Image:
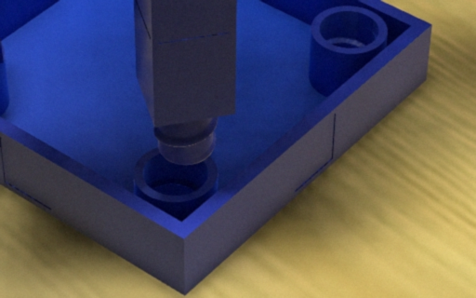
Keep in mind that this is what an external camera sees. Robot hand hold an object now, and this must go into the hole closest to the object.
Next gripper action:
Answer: Shift the object 4.1 mm to the left and 1.9 mm away from the viewer. Then slide it straight in.
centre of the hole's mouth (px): [175, 172]
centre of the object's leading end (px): [186, 147]
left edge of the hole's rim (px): [142, 173]
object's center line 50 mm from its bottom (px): [184, 39]
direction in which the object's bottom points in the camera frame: [-0.01, 0.75, 0.66]
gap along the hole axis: 14.2 mm
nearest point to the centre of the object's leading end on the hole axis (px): [174, 144]
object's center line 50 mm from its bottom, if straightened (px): [184, 41]
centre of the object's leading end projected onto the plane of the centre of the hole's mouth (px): [186, 176]
